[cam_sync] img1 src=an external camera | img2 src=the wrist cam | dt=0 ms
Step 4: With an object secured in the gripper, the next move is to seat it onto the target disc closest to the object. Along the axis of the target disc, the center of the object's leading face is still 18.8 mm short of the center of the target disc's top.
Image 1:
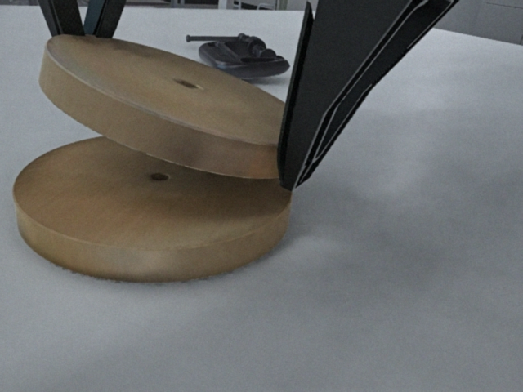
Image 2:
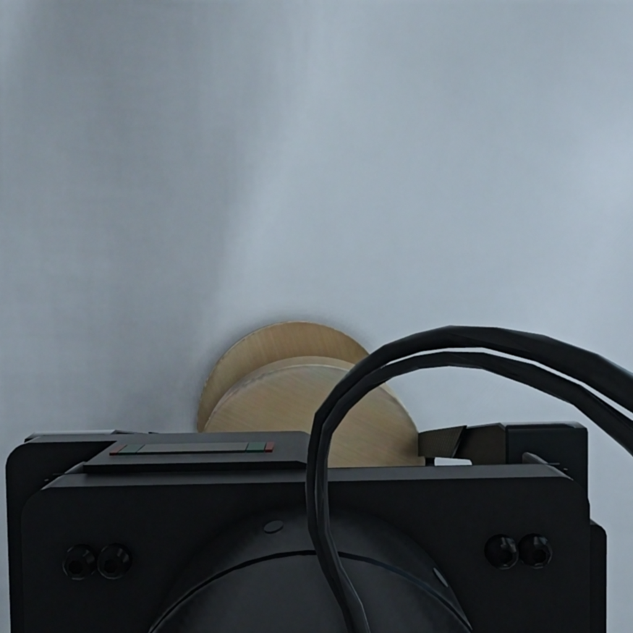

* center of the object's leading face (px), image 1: (181, 114)
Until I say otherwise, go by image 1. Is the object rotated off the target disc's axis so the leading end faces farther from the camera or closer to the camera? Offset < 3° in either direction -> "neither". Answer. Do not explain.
neither
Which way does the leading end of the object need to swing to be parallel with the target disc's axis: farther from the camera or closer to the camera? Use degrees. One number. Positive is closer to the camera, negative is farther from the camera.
0
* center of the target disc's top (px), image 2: (299, 420)
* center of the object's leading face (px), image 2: (310, 460)
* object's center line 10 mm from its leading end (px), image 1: (189, 87)
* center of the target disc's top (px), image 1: (160, 176)
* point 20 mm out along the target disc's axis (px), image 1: (160, 119)
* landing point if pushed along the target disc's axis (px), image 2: (301, 445)
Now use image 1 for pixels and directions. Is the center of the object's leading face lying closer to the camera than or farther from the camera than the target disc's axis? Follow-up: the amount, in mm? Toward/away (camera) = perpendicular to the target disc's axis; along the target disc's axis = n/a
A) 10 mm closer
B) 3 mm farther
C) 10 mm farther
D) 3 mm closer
C
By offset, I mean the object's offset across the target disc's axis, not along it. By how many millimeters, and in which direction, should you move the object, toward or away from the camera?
10 mm toward the camera
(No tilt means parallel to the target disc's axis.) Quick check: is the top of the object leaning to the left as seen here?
No.
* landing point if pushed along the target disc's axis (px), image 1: (179, 165)
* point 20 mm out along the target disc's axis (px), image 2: (308, 433)
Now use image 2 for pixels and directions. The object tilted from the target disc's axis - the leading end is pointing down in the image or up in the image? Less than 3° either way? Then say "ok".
up
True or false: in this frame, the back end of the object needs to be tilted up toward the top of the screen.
True
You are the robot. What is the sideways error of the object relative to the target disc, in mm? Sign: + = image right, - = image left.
+1 mm
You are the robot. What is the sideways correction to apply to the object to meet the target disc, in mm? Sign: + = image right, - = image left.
-1 mm
